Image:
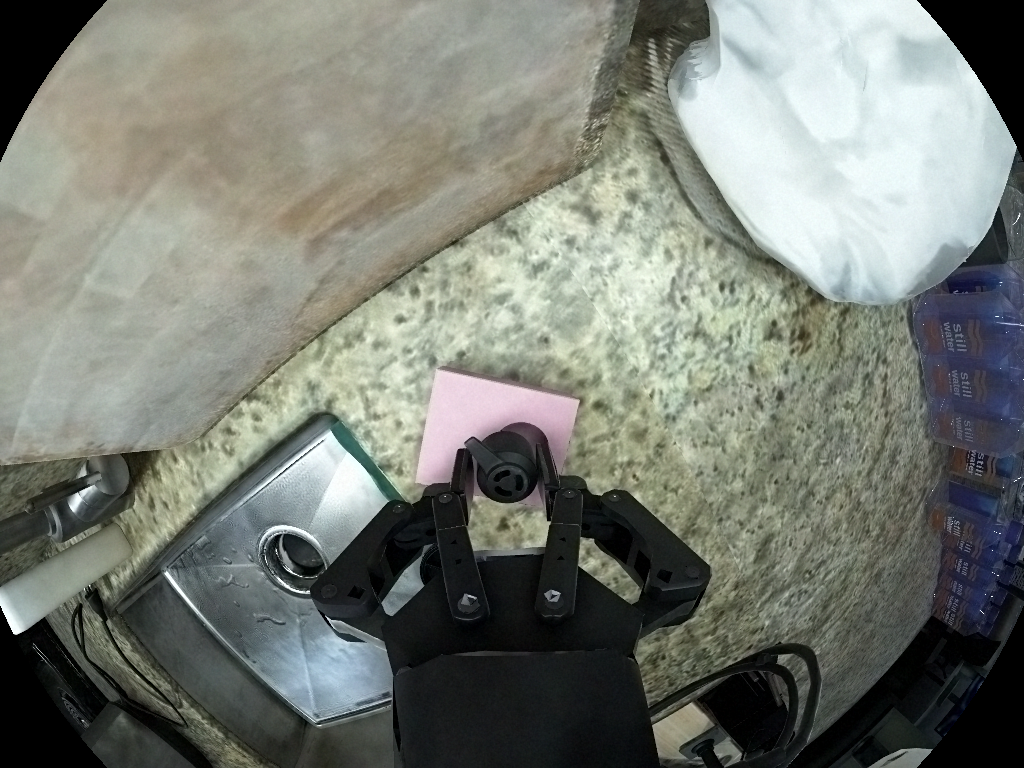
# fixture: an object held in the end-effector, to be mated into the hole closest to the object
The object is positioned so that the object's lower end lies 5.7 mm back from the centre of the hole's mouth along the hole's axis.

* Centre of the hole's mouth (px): (521, 449)
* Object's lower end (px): (505, 456)
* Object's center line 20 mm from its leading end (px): (507, 472)
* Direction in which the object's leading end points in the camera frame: [-0.08, -0.25, 0.97]
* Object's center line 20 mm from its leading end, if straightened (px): (507, 467)
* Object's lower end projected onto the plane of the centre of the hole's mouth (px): (504, 453)

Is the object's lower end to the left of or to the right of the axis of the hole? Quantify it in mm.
9.7 mm left

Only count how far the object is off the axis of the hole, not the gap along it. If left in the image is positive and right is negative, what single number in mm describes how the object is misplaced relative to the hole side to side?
+9.7 mm

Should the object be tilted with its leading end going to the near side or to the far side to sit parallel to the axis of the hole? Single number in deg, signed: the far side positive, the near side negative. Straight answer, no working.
8

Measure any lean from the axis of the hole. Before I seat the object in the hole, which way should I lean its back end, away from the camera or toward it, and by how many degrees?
Toward the camera, by 8 degrees.
